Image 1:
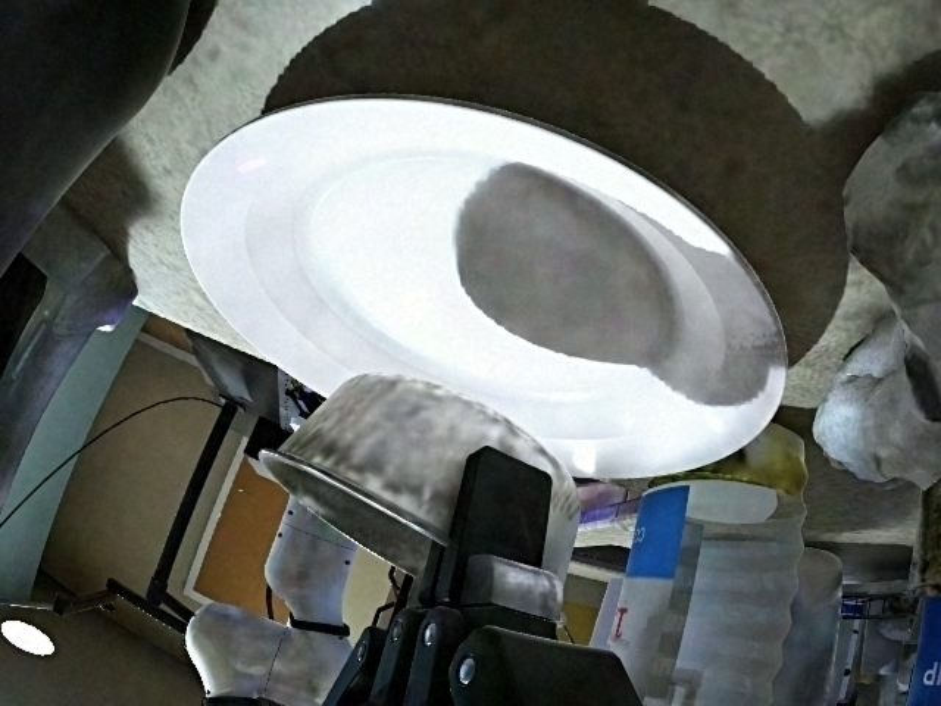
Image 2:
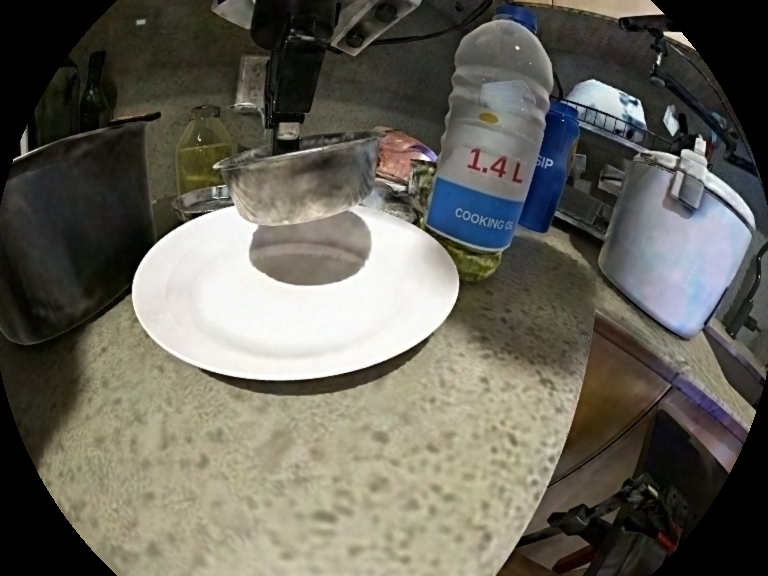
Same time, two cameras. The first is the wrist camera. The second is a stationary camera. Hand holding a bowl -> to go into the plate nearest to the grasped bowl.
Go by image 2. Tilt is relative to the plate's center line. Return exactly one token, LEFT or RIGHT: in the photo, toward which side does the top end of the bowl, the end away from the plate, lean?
LEFT

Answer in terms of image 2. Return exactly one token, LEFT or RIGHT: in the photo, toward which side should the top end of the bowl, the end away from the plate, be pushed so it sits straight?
RIGHT

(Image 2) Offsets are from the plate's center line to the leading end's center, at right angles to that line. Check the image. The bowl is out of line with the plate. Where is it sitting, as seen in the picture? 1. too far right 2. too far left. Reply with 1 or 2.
1

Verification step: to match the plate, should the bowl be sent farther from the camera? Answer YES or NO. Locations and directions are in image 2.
NO
